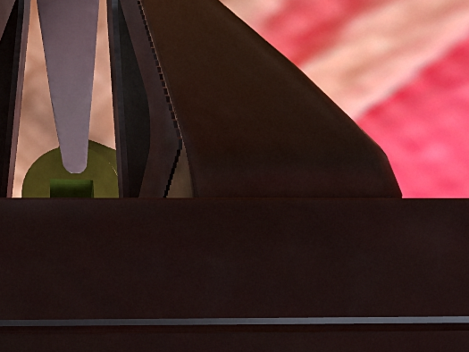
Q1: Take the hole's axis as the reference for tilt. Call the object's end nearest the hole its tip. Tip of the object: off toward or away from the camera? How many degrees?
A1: Toward, 8°
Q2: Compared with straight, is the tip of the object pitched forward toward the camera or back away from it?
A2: The tip is pitched forward toward the camera.
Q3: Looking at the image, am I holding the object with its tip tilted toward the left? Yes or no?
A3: No
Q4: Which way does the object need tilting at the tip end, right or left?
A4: Left
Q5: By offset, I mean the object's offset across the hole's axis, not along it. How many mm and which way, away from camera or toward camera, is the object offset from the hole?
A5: 1.9 mm away from the camera.
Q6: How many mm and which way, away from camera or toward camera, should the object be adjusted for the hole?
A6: 1.9 mm toward the camera.
